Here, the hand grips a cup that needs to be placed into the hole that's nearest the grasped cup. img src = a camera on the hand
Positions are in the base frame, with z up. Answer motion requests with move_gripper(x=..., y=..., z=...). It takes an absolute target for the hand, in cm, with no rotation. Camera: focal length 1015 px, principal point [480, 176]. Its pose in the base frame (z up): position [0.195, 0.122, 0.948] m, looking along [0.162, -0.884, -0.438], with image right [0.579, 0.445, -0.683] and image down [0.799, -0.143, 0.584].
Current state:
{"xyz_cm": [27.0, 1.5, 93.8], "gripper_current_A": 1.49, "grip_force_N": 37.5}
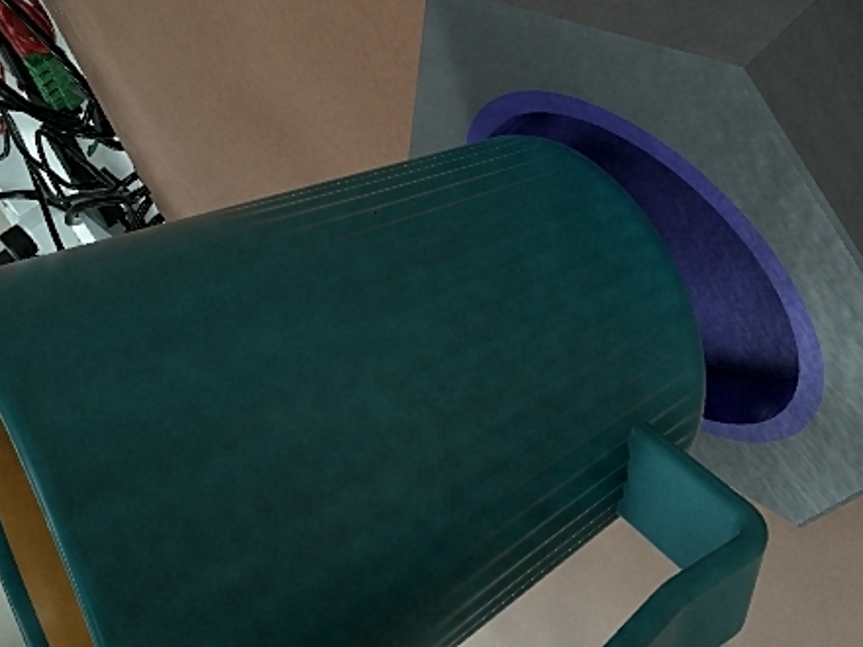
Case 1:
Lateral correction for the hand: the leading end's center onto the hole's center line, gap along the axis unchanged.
move_gripper(x=27.3, y=1.7, z=93.8)
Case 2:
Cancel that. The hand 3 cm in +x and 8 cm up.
move_gripper(x=30.0, y=1.5, z=101.8)
